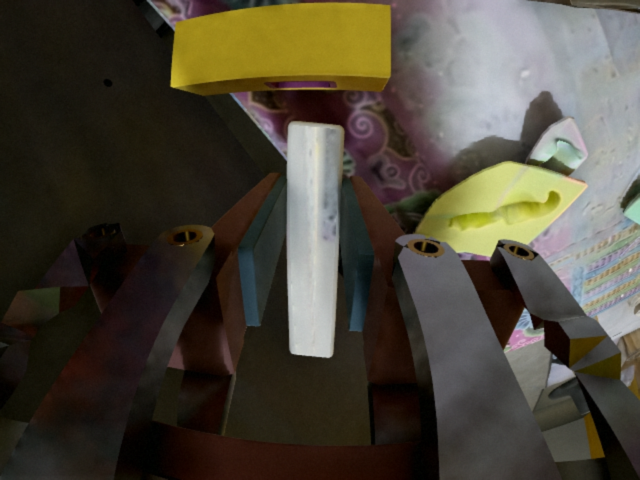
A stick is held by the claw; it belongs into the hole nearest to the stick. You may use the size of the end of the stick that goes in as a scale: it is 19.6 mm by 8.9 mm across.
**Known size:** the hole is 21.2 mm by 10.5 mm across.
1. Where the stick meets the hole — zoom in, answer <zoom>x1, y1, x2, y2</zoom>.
<zoom>150, 40, 430, 320</zoom>
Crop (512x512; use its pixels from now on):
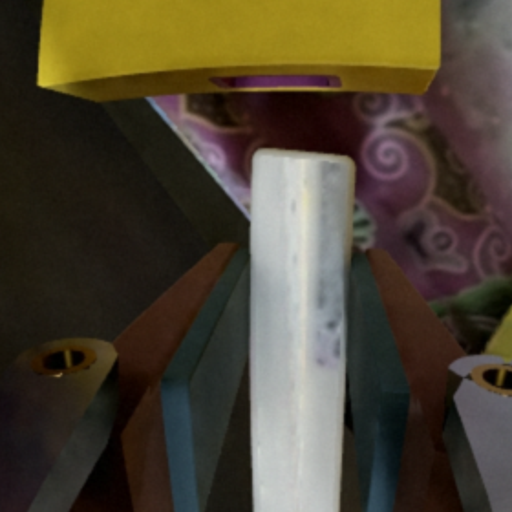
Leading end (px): [303, 150]
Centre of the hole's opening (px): [276, 81]
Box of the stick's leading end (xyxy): [252, 147, 351, 153]
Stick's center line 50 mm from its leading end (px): [294, 394]
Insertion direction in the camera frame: [0.03, -0.95, -0.31]
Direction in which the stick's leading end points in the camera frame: [0.04, -0.95, -0.30]
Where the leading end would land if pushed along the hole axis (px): [305, 77]
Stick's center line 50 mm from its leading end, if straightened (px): [296, 393]
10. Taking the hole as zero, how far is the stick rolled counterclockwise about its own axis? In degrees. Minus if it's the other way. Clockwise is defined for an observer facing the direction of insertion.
-4
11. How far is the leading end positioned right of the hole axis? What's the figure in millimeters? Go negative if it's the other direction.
5.7
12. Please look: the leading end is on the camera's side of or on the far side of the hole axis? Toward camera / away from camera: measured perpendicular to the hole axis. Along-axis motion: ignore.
Camera's side
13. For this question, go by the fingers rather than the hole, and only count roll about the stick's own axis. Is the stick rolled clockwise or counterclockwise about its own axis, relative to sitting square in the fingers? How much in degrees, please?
Counterclockwise, 1°
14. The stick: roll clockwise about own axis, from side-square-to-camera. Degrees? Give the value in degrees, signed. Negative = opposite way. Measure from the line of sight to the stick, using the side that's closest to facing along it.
-3
